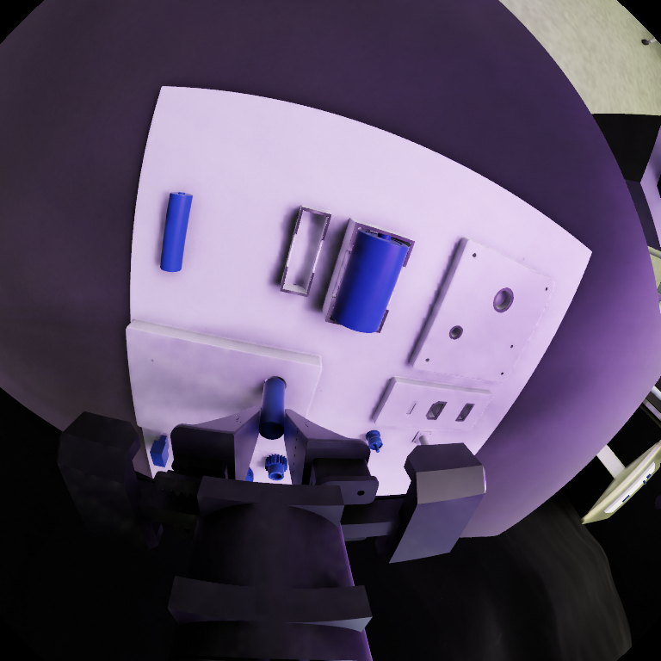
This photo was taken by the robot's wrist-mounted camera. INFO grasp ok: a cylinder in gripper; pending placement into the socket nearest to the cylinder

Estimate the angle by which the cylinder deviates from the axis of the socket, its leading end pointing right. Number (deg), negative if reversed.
+1
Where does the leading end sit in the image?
(274, 386)
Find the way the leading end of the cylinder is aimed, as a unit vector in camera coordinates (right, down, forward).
[-0.12, -0.41, 0.90]
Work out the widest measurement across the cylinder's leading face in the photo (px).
21 px
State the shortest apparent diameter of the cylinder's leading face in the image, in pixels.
17 px
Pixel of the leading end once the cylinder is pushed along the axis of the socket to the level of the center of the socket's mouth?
(274, 384)
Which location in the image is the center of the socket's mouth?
(275, 385)
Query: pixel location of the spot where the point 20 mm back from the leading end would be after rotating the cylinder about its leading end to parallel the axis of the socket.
(273, 404)
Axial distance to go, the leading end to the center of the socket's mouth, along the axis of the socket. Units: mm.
1.7 mm
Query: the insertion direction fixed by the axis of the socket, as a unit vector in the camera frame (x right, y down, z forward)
[-0.12, -0.47, 0.87]
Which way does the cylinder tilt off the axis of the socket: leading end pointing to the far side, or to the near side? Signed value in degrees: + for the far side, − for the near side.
+4
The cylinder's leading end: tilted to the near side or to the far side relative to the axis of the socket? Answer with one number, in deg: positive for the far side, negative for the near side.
+4
